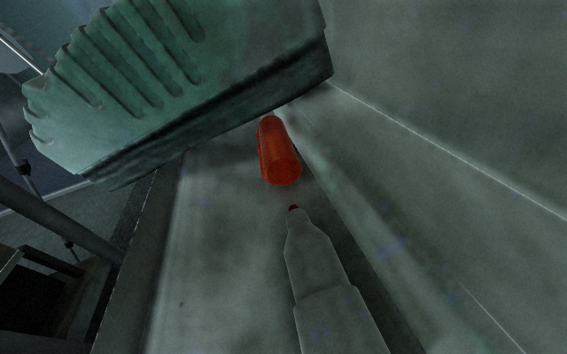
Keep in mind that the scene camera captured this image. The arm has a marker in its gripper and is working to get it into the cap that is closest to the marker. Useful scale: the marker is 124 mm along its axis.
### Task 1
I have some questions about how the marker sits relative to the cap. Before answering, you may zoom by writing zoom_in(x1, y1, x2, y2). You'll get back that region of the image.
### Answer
zoom_in(170, 100, 360, 290)
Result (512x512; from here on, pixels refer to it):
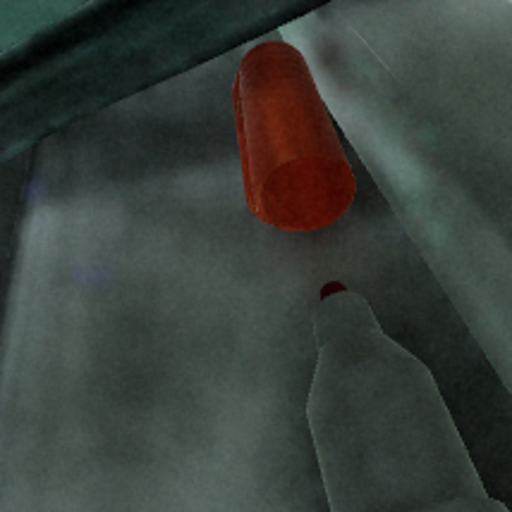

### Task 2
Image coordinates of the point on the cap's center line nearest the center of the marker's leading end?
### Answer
[329, 283]

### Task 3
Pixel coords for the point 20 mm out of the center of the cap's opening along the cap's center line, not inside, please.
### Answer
[331, 291]

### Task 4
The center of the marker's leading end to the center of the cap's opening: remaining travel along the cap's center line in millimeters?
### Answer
18.8 mm

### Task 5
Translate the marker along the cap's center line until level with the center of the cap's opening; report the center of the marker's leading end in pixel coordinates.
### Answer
[306, 195]

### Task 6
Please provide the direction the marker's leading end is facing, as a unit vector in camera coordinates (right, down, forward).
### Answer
[-0.22, -0.63, 0.75]

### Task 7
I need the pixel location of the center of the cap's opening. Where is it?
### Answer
[305, 194]

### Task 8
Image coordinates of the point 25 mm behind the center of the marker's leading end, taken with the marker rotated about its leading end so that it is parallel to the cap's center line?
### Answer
[384, 484]

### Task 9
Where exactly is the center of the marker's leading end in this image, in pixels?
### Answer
[330, 285]

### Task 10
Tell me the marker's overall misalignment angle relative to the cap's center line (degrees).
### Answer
3.3°
